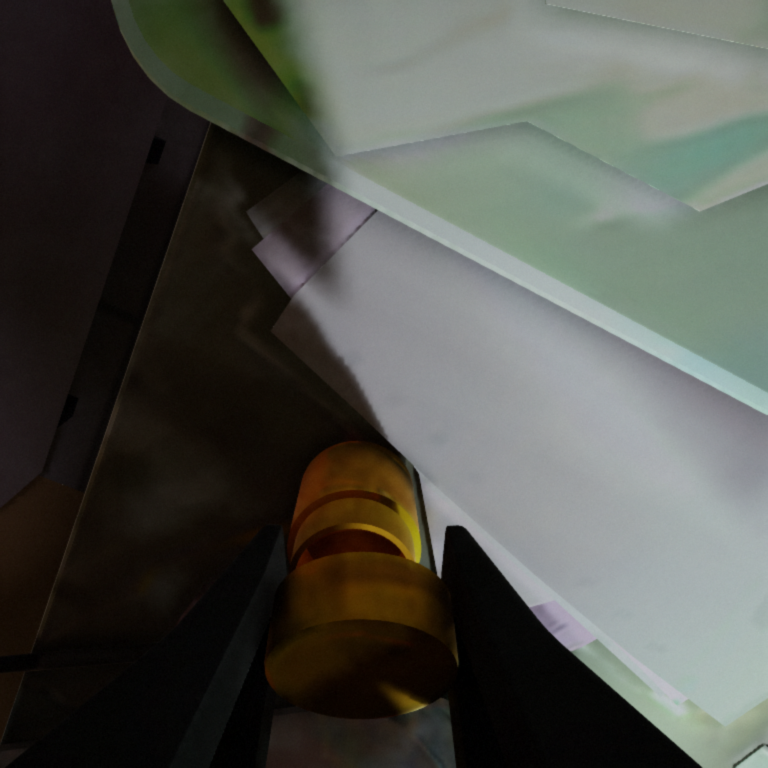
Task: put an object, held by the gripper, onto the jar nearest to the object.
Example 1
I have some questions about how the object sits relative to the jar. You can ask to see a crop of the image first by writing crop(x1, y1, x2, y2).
crop(130, 328, 570, 768)
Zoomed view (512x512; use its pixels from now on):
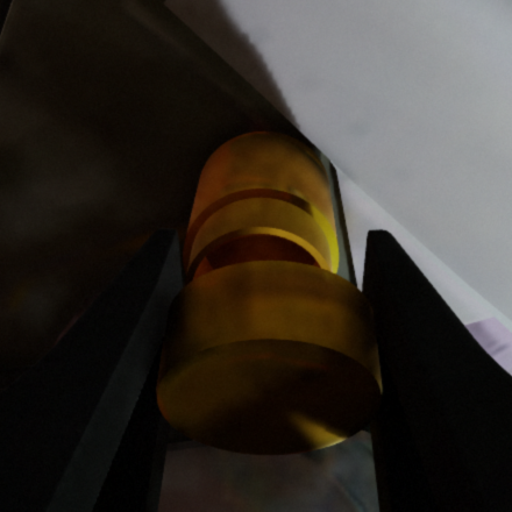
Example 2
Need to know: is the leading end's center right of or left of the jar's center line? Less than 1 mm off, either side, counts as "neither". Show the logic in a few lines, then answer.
Leading end at (270, 326), jar at (259, 293)
Gap along the axis ≈ 16.8 mm
Pushed straight on, it lands at (272, 257)
Its miss has a component of 11.7 px right
Scale that way ≈ 6.21 px/mm
Offset = 11.7 / 6.21 = 1.9 mm
So: Right
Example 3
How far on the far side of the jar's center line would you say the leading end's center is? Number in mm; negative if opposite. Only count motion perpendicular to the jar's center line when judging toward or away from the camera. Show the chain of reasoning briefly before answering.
Leading end at (270, 326), jar at (259, 293)
Gap along the axis ≈ 16.8 mm
Pushed straight on, it lands at (272, 257)
Its miss has a component of 36.1 px towards the camera
Scale that way ≈ 5.37 px/mm
Offset = 36.1 / 5.37 = 6.7 mm
So: -6.7
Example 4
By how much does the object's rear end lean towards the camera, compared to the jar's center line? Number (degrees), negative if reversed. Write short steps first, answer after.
Leading end at (270, 326)
10 mm back along its center line: (269, 396)
If it were straight, that would be at (269, 377)
The difference has a component of 21.8 px away from the camera
At about 6.53 px/mm, that's 21.8 / 6.53 = 3.3 mm
Its rear end leans asin(3.3 / 10) = 19° that way, so its leading end points towards the camera
So: -19
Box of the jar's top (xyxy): [184, 227, 334, 356]
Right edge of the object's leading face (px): (374, 327)
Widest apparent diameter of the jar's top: 150 px
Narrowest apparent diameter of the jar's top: 128 px
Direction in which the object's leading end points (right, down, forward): [-0.01, -0.60, 0.80]
